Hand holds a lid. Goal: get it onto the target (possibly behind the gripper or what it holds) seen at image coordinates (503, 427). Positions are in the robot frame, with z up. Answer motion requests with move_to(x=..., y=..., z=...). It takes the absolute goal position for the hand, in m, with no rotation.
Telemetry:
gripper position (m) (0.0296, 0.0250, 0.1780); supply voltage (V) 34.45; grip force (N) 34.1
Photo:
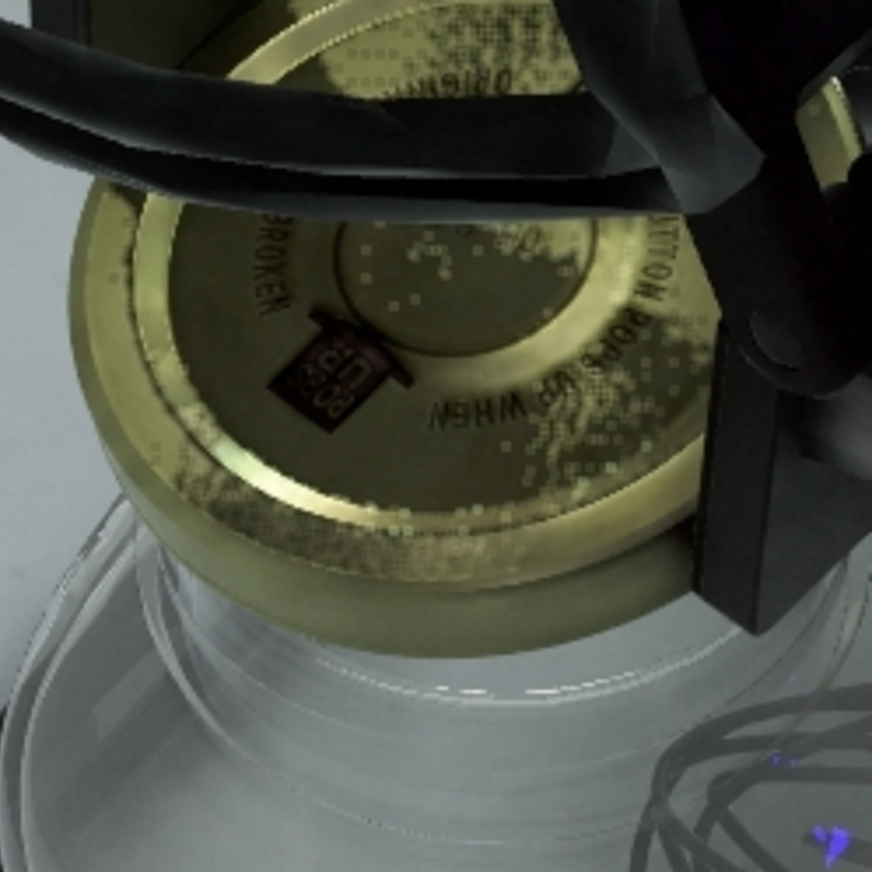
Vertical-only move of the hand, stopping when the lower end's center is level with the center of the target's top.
move_to(x=0.0296, y=0.0250, z=0.1680)

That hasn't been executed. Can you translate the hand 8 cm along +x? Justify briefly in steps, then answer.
Now at (0.0296, 0.0250, 0.1780)
Move by (0.0800, 0.0000, 0.0000)
x: 0.0296 + 0.0800 = 0.1096
y: 0.0250 + 0.0000 = 0.0250
z: 0.1780 + 0.0000 = 0.1780
=> move_to(x=0.1096, y=0.0250, z=0.1780)
